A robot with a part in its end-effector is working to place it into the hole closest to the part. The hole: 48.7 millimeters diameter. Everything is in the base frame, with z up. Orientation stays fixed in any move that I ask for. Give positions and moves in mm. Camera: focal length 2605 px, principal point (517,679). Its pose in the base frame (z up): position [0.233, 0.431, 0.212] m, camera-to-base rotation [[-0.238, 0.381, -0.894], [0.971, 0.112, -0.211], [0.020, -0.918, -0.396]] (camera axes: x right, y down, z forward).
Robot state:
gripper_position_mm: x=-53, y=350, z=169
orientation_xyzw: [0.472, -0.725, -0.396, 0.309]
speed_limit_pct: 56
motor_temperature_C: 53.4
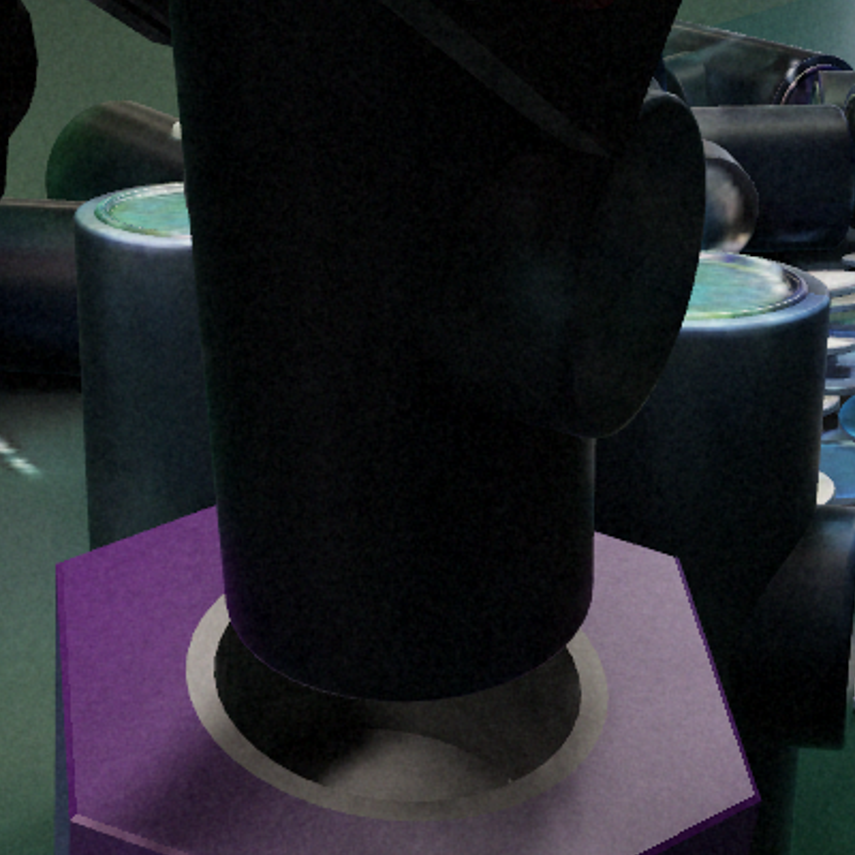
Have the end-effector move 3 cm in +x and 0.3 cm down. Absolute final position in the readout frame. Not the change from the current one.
x=-23, y=350, z=166
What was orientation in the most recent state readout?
[0.472, -0.725, -0.396, 0.309]
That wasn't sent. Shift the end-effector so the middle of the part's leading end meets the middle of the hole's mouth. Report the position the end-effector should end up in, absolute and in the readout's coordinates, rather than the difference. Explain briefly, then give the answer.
Now at x=-53, y=350, z=169
Move by x=-3, y=-2, z=-13
x: -53 - 3 = -56
y: 350 - 2 = 348
z: 169 - 13 = 156
Answer: x=-56, y=348, z=156
